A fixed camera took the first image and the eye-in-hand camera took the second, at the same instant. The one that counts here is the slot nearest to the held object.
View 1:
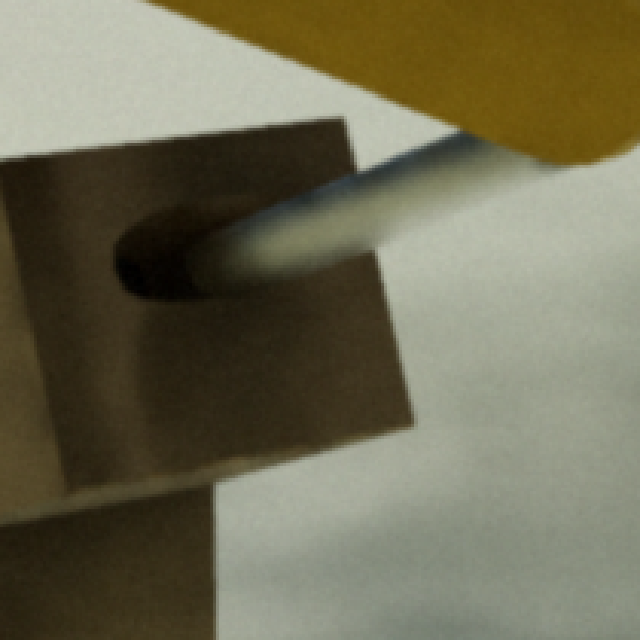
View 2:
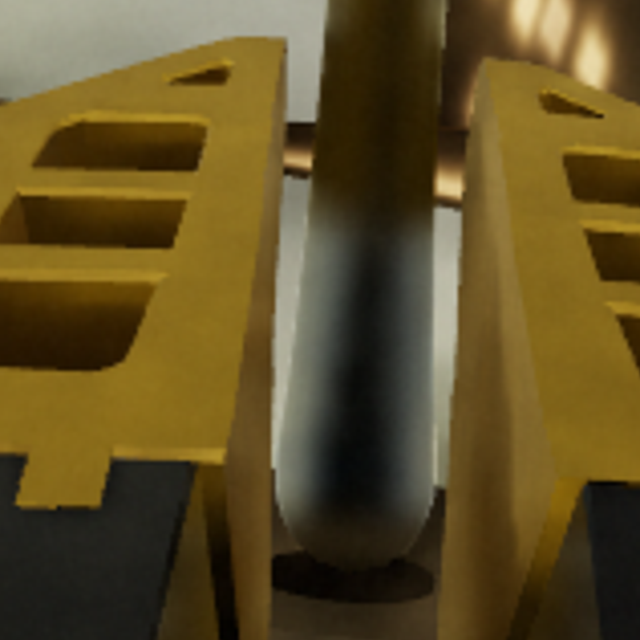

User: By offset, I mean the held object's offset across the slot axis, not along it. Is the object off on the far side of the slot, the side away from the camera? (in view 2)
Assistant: Yes

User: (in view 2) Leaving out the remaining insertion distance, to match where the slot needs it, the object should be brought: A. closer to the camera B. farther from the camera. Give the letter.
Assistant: A

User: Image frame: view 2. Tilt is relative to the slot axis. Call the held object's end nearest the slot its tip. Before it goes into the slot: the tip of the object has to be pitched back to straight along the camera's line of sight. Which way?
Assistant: Toward the lens

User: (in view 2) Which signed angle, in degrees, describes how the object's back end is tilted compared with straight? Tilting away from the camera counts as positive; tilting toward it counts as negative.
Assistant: -2°
